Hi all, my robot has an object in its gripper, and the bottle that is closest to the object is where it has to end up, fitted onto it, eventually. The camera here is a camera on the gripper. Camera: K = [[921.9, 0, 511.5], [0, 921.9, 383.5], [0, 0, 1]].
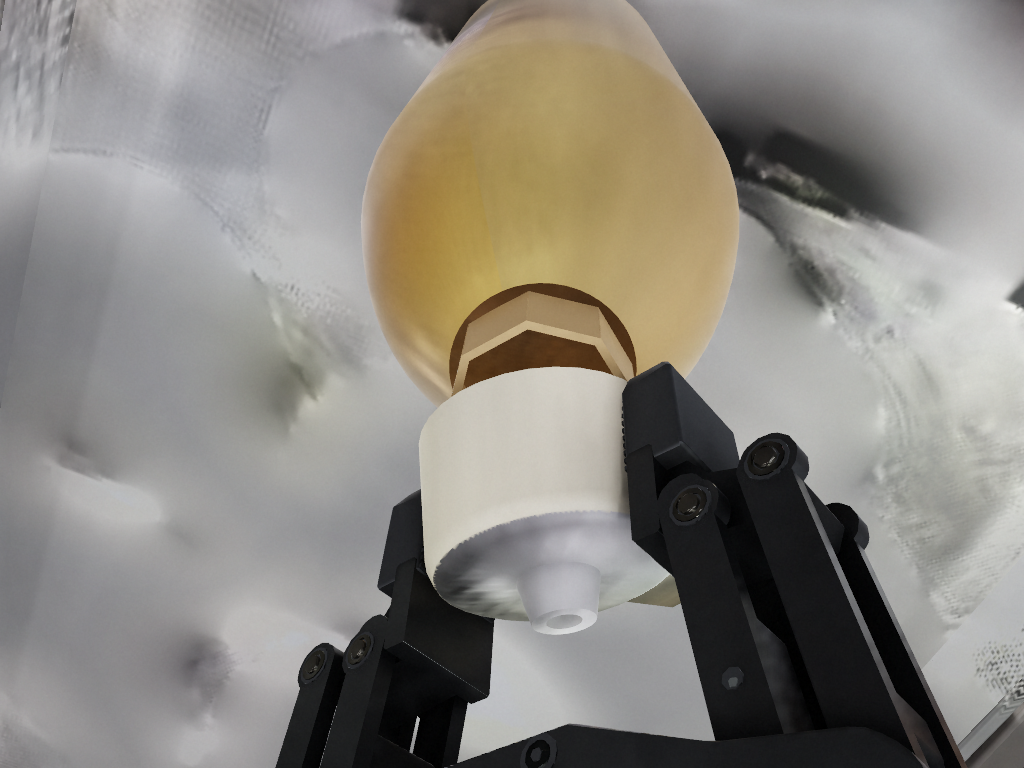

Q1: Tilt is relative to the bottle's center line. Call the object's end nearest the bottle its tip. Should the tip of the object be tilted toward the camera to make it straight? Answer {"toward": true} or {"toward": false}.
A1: {"toward": false}
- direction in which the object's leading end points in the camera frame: [-0.09, -0.80, 0.60]
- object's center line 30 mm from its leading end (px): (561, 616)
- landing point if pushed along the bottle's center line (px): (538, 408)
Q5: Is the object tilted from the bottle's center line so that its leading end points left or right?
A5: left
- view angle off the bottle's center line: 28.5 degrees
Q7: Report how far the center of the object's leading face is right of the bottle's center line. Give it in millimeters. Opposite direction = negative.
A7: -0.3
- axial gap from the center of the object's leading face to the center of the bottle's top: 8.3 mm
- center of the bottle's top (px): (540, 408)
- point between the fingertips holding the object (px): (553, 454)
